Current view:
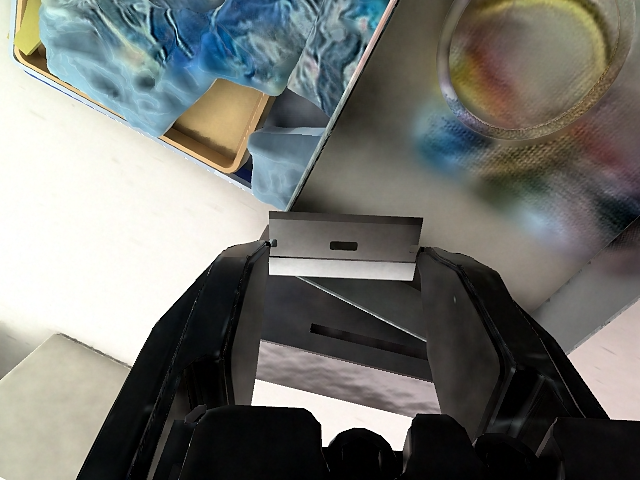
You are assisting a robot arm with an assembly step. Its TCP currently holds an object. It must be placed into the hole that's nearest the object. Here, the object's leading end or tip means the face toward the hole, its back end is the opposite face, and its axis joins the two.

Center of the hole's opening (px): [374, 342]
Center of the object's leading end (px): [340, 277]
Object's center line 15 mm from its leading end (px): [345, 229]
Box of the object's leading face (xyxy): [269, 273, 412, 281]
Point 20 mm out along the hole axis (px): [390, 295]
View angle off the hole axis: 46.2°
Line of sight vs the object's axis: 54.3°
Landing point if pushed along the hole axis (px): [323, 347]
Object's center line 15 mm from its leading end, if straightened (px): [352, 231]
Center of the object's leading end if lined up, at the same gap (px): [397, 275]

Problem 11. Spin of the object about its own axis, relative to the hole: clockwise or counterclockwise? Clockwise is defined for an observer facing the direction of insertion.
Counterclockwise

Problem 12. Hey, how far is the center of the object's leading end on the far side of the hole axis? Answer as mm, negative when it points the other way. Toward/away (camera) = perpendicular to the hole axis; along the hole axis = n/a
-8.7
